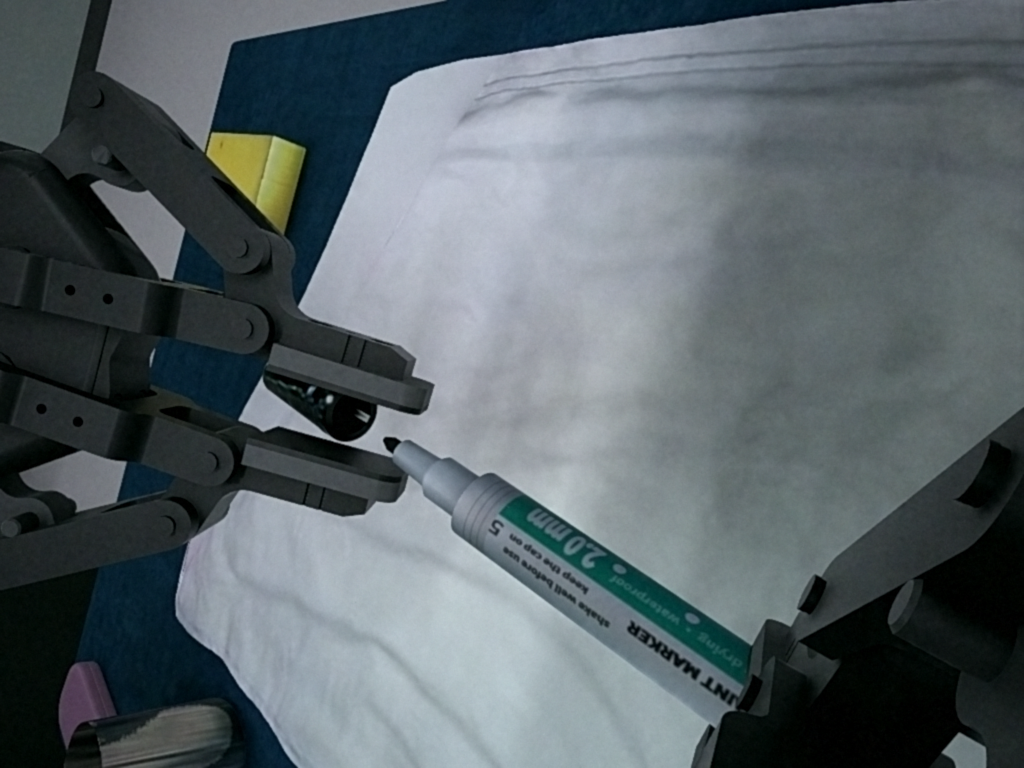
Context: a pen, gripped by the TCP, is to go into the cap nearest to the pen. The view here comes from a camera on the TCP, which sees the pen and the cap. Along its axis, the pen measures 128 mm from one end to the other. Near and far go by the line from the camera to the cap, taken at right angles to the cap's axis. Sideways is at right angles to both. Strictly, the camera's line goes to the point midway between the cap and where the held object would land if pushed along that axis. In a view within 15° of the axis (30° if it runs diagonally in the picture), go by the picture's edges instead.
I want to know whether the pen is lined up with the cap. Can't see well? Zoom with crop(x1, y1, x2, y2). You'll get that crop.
crop(270, 310, 480, 520)
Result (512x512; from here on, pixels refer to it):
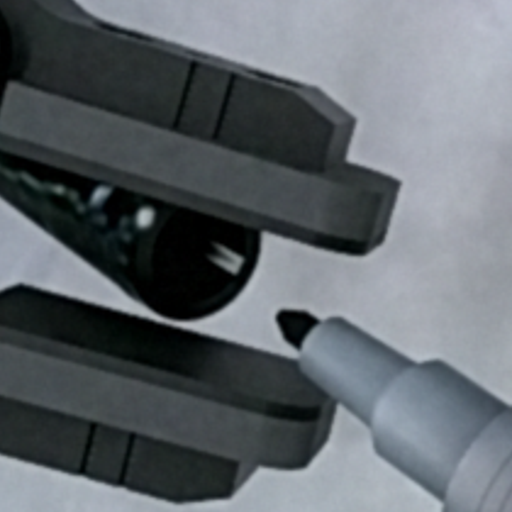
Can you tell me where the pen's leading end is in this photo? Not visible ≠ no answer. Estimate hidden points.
(280, 315)
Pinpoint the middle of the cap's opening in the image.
(199, 251)
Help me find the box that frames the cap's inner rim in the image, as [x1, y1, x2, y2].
[152, 200, 245, 301]
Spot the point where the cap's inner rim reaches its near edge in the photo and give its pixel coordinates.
(160, 229)
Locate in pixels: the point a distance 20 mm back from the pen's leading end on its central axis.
(416, 411)
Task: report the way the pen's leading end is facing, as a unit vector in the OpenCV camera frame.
[-0.75, -0.44, 0.50]
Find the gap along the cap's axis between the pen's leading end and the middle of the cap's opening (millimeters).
18.1
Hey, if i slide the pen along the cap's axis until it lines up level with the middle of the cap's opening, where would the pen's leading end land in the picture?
(191, 264)
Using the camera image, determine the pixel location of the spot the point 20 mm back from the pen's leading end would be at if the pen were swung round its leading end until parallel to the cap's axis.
(393, 378)
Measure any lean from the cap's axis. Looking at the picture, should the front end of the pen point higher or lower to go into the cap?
lower
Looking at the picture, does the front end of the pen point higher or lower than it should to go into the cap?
higher
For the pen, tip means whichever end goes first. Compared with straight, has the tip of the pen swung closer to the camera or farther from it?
closer
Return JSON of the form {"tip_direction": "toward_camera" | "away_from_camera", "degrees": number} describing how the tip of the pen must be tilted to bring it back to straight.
{"tip_direction": "away_from_camera", "degrees": 16}
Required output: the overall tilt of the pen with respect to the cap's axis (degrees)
17
